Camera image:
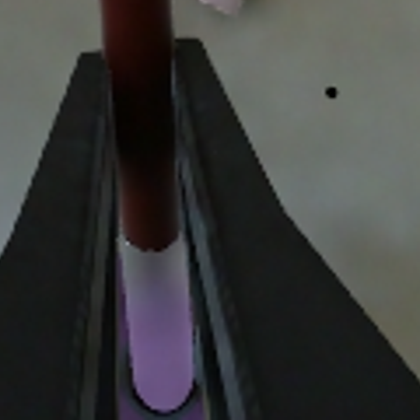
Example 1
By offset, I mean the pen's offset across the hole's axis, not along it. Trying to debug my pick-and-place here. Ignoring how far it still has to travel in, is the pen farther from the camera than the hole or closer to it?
Closer

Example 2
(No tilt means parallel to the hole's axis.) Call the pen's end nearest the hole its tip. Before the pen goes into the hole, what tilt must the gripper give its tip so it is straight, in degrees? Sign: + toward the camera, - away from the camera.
+5.9°

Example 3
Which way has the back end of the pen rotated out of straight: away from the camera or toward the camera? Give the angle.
Toward the camera, 5.9°

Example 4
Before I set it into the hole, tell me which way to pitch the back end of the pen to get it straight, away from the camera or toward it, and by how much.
Away from the camera by 5.9°
